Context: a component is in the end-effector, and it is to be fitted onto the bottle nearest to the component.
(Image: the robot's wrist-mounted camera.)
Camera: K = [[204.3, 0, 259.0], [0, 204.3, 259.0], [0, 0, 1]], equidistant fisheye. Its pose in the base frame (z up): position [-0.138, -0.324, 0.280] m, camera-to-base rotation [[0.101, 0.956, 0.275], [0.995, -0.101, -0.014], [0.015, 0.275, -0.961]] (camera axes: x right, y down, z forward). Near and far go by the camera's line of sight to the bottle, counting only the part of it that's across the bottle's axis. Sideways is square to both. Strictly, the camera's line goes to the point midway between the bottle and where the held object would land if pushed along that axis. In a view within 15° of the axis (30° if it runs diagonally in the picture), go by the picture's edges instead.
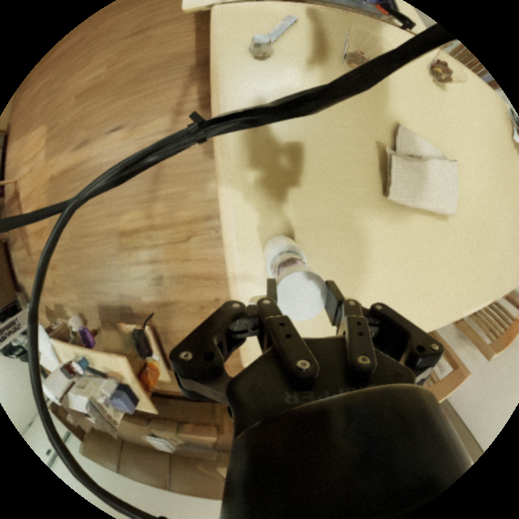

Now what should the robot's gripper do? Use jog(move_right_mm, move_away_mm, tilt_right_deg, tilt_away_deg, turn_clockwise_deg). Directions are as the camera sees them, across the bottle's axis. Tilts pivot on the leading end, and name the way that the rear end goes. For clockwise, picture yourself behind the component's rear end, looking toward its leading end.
jog(0.0, -0.2, 2, 5, 0)

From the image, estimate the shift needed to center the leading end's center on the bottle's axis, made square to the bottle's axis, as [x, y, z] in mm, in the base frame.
[-0.2, -0.1, 0.0]
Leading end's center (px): [299, 289]
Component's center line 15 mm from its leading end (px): [301, 296]
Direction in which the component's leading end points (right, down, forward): [0.06, -0.22, 0.97]

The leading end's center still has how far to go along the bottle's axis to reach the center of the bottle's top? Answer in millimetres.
Unclear at this size: probably 27 to 49 mm. A closer look would settle it.
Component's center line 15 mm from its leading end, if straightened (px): [302, 297]
